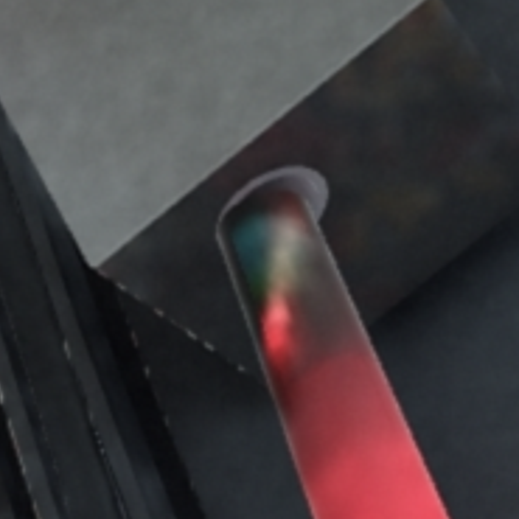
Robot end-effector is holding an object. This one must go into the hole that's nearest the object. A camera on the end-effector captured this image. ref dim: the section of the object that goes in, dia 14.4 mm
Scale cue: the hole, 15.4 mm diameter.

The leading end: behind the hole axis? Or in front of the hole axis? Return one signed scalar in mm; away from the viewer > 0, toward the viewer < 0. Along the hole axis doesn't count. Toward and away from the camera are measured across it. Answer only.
-17.7
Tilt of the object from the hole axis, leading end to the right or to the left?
Right
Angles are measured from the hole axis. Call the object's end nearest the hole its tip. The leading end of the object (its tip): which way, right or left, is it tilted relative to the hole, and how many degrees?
Right, 9°
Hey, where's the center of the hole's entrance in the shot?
[272, 213]
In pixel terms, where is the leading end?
[263, 222]
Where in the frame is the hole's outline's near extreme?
[255, 186]
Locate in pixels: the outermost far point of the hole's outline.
[289, 239]
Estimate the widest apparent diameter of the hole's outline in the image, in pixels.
103
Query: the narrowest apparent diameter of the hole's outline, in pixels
62
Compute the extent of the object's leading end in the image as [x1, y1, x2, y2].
[217, 189, 309, 253]
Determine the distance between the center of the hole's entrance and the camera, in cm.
23.4 cm
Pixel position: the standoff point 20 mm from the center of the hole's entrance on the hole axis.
[335, 308]
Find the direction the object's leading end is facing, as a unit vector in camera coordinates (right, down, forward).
[-0.33, -0.73, 0.60]
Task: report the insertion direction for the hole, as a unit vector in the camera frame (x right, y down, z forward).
[-0.47, -0.65, 0.59]
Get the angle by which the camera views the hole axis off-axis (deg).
53
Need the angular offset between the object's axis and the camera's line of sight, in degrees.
53
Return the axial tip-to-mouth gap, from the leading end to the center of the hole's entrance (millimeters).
13.5
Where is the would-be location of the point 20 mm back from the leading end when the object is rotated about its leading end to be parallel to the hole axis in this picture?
[332, 328]
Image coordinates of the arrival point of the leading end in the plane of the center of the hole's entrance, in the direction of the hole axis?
[221, 157]
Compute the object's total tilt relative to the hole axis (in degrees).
9
